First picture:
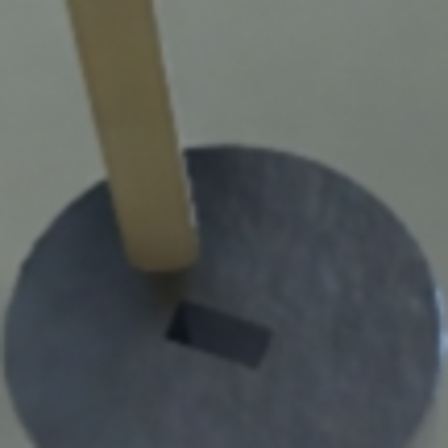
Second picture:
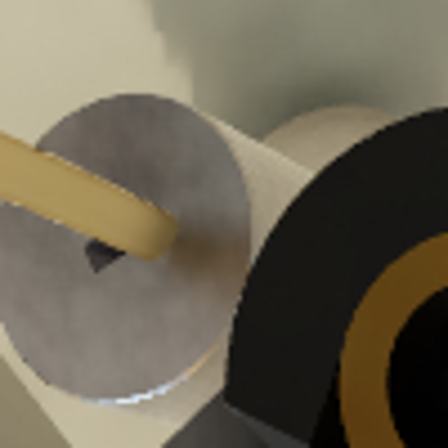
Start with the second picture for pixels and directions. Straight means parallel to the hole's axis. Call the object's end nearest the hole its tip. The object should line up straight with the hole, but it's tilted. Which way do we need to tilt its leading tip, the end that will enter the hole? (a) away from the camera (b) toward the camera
b
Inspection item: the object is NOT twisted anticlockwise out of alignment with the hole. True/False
False
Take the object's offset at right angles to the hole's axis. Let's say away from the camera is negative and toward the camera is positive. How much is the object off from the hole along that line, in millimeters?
+5.8 mm
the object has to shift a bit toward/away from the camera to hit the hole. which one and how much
away, 5.8 mm
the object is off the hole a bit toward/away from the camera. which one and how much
toward, 5.8 mm
